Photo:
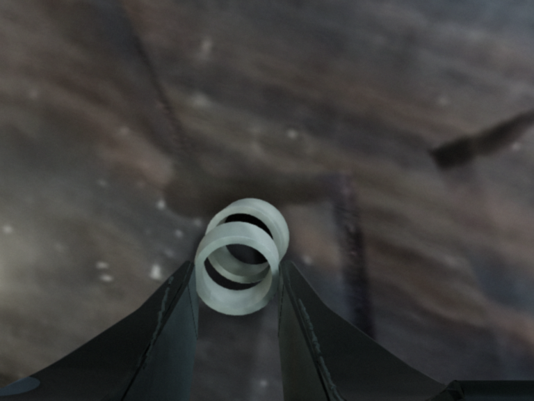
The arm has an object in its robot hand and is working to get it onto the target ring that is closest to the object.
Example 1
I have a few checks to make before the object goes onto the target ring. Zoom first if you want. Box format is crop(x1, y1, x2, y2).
crop(140, 150, 320, 330)
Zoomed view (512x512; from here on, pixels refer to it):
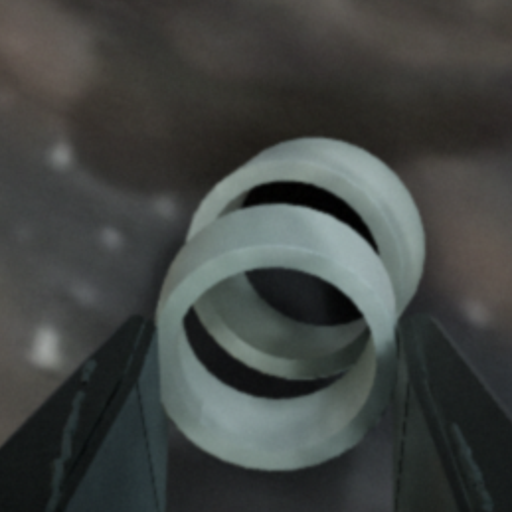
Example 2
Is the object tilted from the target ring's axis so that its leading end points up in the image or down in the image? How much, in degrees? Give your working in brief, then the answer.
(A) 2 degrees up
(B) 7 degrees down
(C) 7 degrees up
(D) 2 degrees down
Leading end at (277, 313)
10 mm back along its center line: (274, 362)
If it were straight, that would be at (245, 347)
The difference has a component of 14.2 px down in the image
At about 11.36 px/mm, that's 14.2 / 11.36 = 1.2 mm
Its tail end leans asin(1.2 / 10) = 7° that way, so its leading end points up in the image
Answer: C
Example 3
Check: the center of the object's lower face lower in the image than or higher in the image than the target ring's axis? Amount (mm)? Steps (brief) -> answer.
Leading end at (277, 313), target ring at (291, 271)
Gap along the axis ≈ 5.1 mm
Pushed straight on, it lands at (292, 297)
Its miss has a component of 25.7 px down in the image
Scale that way ≈ 10.41 px/mm
Offset = 25.7 / 10.41 = 2.5 mm
Answer: Lower, 2.5 mm
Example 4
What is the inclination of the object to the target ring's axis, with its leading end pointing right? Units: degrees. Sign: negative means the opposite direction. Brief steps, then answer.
Leading end at (277, 313)
10 mm back along its center line: (274, 362)
If it were straight, that would be at (245, 347)
The difference has a component of 27.2 px right
At about 11.48 px/mm, that's 27.2 / 11.48 = 2.4 mm
Its tail end leans asin(2.4 / 10) = 14° that way, so its leading end points left
Answer: -14
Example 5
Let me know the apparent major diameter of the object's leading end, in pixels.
237 px
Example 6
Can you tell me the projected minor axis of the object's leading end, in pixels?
214 px
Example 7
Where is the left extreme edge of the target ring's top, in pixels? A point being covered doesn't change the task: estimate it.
(181, 264)
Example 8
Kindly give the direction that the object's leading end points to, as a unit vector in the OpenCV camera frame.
[-0.02, -0.32, 0.95]
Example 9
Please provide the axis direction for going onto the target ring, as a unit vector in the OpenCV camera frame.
[0.22, -0.19, 0.96]
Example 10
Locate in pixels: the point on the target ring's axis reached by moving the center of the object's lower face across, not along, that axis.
(276, 286)
